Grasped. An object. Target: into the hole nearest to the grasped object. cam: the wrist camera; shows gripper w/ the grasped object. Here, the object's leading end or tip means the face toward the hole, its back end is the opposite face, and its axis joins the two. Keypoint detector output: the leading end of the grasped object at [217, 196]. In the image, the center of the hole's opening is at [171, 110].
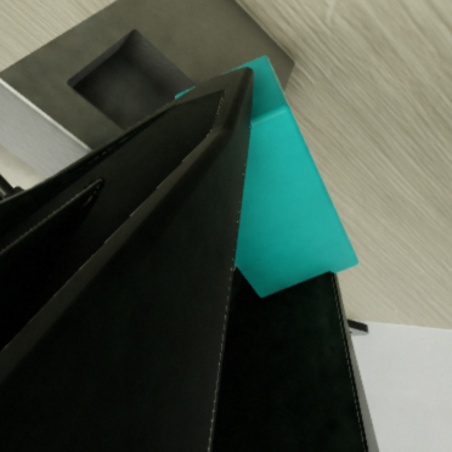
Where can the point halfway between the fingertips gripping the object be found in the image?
[247, 159]
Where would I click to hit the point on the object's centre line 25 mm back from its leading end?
[308, 158]
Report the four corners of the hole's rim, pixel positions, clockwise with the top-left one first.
[64, 82], [134, 28], [245, 129], [212, 203]
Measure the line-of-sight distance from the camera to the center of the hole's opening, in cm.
10.2 cm
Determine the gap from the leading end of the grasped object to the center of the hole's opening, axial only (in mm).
16.1 mm
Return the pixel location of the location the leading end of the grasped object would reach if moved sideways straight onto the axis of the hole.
[197, 90]
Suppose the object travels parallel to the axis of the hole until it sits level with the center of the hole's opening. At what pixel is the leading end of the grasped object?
[185, 206]
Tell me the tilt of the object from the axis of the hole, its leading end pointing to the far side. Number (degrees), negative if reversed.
-35.2
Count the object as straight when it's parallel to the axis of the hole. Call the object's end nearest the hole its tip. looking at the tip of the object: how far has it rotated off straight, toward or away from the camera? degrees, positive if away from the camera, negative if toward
-35.2°
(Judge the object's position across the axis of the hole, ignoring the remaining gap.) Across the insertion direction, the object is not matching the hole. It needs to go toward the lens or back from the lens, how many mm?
Back from the lens, 9.7 mm.
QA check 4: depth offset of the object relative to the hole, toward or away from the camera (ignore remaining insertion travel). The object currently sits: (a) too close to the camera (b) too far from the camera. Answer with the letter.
a
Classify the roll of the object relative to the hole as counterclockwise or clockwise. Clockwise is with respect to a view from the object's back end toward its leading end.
Counterclockwise
